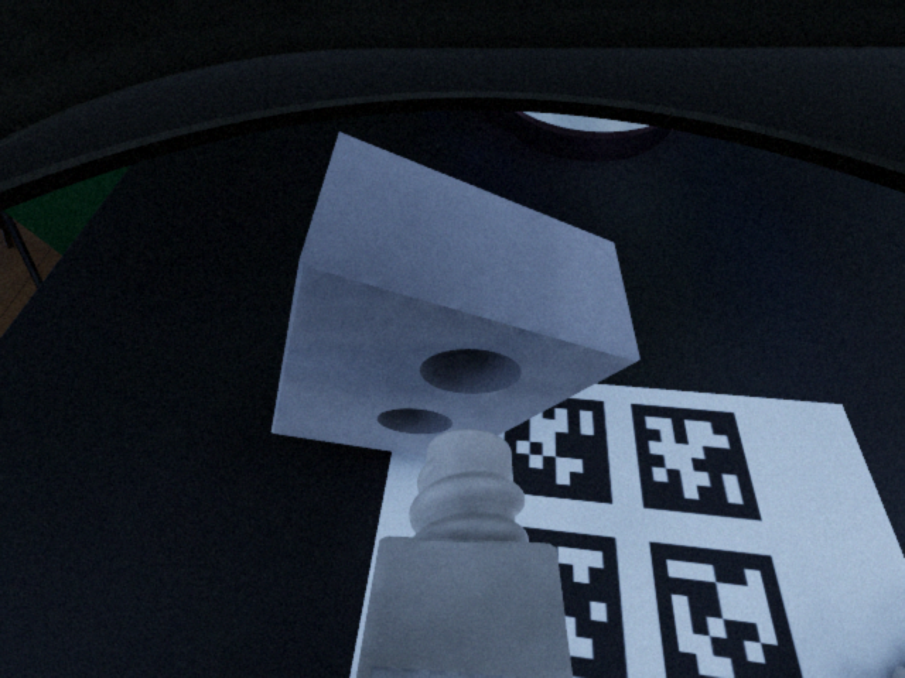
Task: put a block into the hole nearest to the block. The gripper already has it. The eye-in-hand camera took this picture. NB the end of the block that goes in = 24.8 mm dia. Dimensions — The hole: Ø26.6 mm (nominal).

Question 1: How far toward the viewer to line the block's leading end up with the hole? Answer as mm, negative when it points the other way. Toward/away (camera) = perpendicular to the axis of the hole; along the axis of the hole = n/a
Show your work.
Leading end at [469, 450], hole at [470, 373]
Gap along the axis ≈ 20.1 mm
Pushed straight in, it lands at [470, 375]
Its miss has a component of 1.3 px away from the viewer
Scale that way ≈ 1.65 px/mm
Offset = 1.3 / 1.65 = 0.8 mm
Answer: 0.8
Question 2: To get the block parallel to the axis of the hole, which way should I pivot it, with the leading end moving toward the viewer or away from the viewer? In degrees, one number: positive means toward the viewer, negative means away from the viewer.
15
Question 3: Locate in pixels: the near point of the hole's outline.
[470, 349]
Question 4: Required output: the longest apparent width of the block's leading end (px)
83 px
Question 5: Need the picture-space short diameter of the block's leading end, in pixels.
44 px
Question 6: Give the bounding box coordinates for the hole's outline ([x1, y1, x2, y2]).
[420, 349, 521, 393]
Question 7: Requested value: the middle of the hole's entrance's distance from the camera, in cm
10.7 cm
